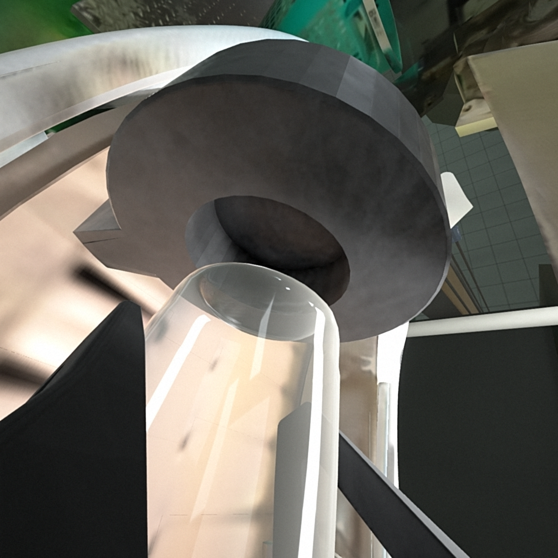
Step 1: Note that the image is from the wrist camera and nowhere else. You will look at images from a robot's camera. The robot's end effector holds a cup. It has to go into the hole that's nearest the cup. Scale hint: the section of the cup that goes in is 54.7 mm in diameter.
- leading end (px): x=261, y=307
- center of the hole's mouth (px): x=264, y=268
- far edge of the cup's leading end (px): x=250, y=332
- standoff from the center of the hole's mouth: 14.9 mm
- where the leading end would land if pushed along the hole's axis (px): x=273, y=271
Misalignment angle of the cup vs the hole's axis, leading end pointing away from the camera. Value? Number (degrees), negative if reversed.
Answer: -2
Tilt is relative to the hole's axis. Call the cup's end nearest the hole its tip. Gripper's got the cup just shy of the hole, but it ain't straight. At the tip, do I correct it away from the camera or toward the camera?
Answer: Away
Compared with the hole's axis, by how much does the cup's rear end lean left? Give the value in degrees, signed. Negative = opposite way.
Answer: -1
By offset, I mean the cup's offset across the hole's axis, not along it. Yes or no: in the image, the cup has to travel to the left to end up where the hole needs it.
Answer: Yes
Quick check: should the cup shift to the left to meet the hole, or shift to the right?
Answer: It should shift to the left.
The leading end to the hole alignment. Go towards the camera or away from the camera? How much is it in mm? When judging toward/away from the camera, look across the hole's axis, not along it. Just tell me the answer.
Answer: 0.1 mm towards
